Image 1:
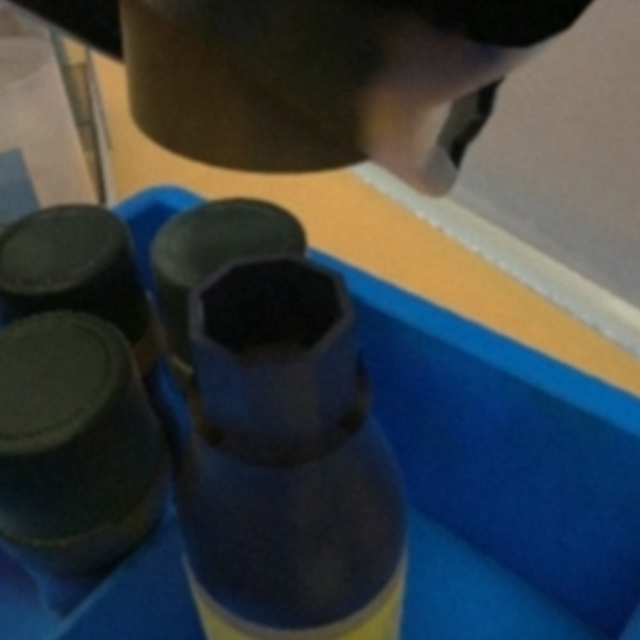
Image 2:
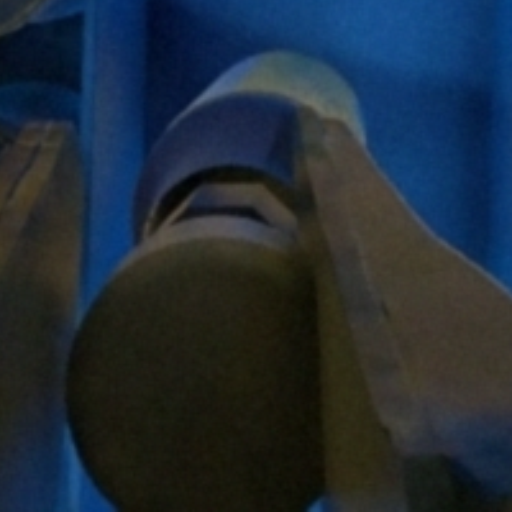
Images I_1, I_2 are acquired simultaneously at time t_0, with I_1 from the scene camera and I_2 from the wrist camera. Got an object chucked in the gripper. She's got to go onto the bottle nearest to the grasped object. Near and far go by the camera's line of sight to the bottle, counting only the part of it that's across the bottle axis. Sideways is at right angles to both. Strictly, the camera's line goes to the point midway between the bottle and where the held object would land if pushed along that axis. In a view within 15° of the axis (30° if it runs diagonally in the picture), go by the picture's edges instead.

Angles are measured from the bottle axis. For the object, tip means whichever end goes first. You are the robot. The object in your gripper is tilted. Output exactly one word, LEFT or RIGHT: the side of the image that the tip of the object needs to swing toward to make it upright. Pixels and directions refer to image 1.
RIGHT

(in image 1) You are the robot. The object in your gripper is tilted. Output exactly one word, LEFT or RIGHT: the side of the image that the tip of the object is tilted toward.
LEFT

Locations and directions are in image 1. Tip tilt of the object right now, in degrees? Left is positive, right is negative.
+7°

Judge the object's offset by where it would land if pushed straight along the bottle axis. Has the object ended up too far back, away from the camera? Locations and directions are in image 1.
No

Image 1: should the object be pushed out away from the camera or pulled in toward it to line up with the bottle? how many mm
pushed out away from the camera, 1.4 mm

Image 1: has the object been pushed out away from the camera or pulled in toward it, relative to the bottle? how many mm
pulled in toward the camera, 1.4 mm

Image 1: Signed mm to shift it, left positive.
2.3 mm

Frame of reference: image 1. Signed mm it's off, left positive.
-2.3 mm
